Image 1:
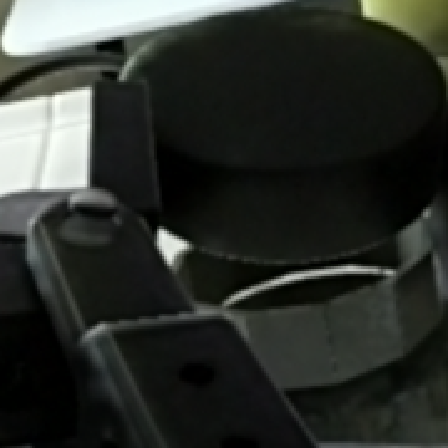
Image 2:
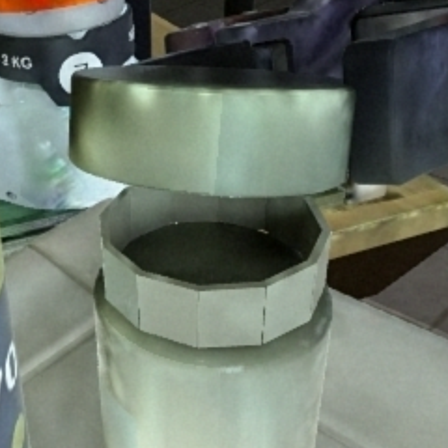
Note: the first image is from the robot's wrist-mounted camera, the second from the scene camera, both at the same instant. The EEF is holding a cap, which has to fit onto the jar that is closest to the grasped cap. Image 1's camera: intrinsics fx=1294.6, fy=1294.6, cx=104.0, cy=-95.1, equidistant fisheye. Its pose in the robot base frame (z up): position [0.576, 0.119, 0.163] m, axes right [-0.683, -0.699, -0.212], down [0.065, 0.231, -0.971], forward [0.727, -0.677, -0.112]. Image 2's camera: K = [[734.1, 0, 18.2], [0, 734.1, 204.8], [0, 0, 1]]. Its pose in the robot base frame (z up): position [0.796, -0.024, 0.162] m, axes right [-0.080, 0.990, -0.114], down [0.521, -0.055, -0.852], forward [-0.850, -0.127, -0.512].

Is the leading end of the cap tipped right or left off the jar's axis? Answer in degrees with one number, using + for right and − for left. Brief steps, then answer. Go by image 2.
Leading end at (201, 165)
10 mm back along its center line: (206, 103)
If it were straight, that would be at (202, 108)
The difference has a component of 4.3 px right
At about 6.57 px/mm, that's 4.3 / 6.57 = 0.7 mm
Its tail end leans asin(0.7 / 10) = 4° that way, so its leading end points left
Final answer: -4
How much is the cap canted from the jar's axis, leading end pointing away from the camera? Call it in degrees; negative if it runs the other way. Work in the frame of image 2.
-18
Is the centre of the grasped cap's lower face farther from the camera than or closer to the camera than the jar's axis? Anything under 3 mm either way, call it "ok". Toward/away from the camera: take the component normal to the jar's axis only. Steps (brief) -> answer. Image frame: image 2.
Image 2: leading end at (201, 165), jar at (209, 221)
Image 1: leading end at (283, 167), jar at (299, 251)
Let g be the gap along the axis, d the offset away from image 2's camera, and s the offset to the right in image 2
s ≈ -1.5 mm
In image 2 it looks 9.2 mm out along the axis: 0.84 g + 0.54 d = 9.2
In image 1 it looks 12.0 mm out along the axis: 0.92 g - 0.3 d - 0.26 s = 12.0
Solving: g = 12.1 mm, d = -1.7 mm
Final answer: ok
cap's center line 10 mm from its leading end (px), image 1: (282, 106)
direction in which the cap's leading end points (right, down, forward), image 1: [0.08, 0.92, 0.39]
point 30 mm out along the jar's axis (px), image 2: (213, 55)
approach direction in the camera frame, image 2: [0.11, 0.85, 0.51]
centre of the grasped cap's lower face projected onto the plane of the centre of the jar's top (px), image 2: (200, 227)
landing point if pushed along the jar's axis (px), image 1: (298, 245)
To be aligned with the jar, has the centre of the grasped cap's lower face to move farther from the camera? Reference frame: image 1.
no
